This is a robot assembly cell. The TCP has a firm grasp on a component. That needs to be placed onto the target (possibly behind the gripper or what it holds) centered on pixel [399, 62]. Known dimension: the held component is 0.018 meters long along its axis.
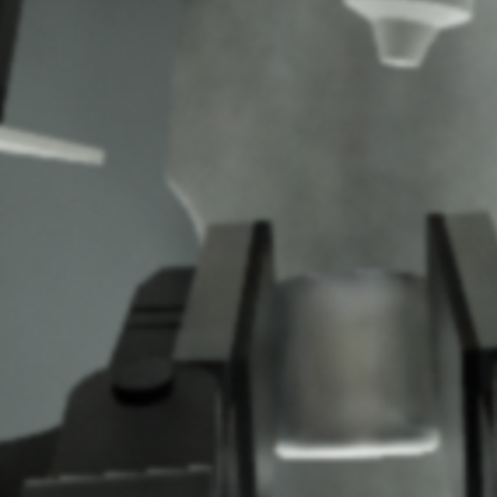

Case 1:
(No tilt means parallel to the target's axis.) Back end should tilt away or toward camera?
away
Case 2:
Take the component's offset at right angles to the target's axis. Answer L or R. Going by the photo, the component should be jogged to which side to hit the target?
R
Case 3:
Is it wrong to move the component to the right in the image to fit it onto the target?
No
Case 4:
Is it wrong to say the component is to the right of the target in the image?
Yes
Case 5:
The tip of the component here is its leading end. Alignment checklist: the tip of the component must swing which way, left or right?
right
